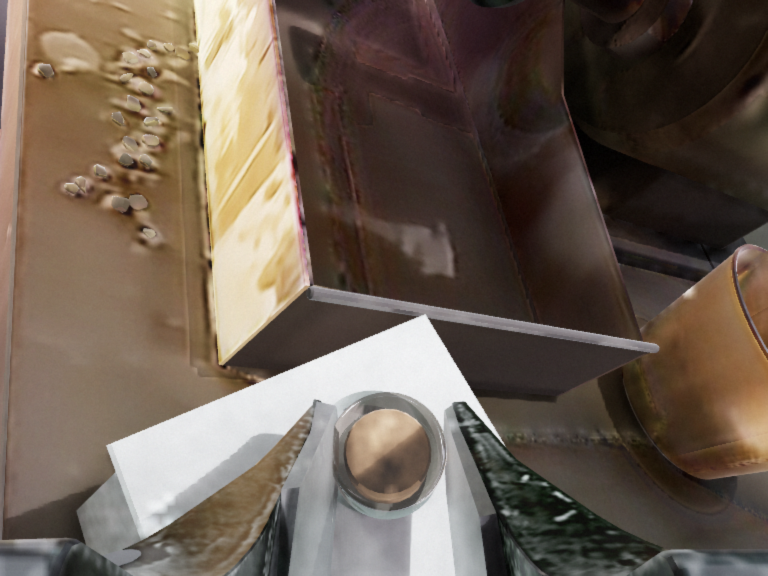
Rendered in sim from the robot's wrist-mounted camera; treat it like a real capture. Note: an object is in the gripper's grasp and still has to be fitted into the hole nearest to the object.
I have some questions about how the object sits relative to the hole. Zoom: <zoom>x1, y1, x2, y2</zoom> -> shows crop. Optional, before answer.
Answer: <zoom>250, 286, 540, 576</zoom>
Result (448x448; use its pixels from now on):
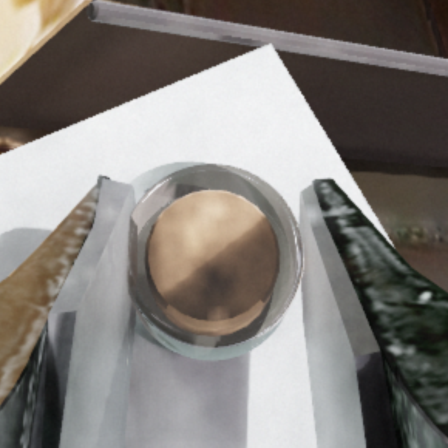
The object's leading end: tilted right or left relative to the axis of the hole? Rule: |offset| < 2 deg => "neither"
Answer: Right
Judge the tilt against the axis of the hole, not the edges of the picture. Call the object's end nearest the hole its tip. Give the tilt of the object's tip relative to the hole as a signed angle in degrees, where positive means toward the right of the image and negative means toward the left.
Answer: +11°
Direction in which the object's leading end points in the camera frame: [-0.01, 0.41, 0.91]
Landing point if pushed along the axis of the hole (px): (206, 280)
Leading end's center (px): (211, 273)
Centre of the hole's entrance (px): (195, 253)
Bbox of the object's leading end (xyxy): [128, 191, 294, 360]
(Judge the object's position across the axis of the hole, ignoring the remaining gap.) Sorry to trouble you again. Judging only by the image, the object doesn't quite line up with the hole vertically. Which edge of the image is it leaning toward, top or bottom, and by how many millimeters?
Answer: Bottom, 4.0 mm
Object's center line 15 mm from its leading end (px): (212, 253)
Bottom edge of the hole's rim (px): (194, 355)
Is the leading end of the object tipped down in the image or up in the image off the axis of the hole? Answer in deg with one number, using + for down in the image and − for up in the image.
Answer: -6
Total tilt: 12 deg
